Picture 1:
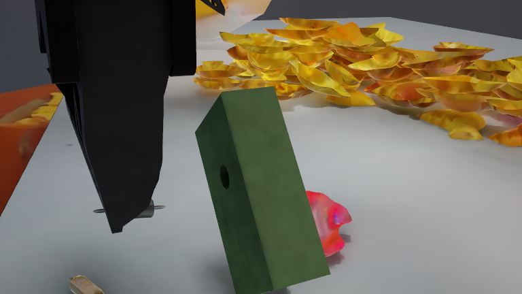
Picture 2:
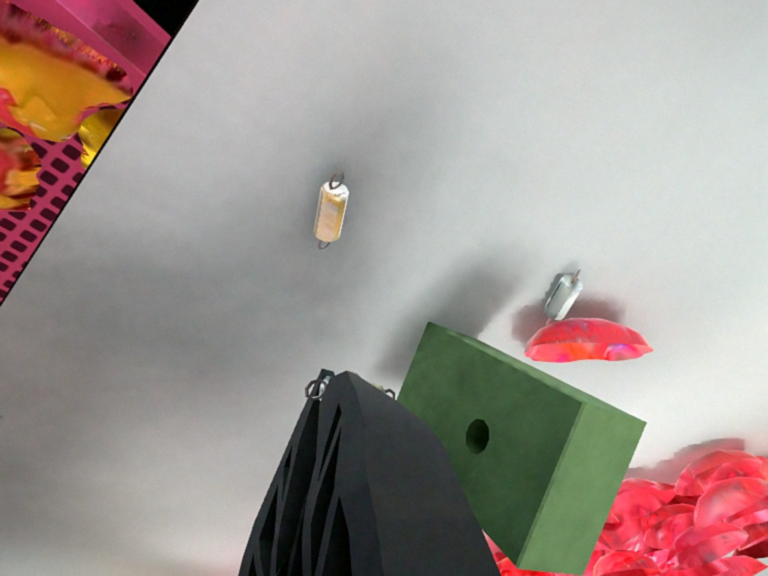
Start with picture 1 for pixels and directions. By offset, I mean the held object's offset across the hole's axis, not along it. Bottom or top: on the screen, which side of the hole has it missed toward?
bottom

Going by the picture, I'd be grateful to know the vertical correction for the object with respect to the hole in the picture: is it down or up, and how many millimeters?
Up, 7 mm

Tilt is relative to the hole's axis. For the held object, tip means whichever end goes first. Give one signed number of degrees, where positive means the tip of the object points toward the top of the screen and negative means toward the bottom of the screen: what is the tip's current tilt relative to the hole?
-7.4

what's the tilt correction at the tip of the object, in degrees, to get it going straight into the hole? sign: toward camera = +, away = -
+3.0°

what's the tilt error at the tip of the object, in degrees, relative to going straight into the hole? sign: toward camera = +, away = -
-3.0°

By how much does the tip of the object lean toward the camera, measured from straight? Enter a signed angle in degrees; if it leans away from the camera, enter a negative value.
-3.0°
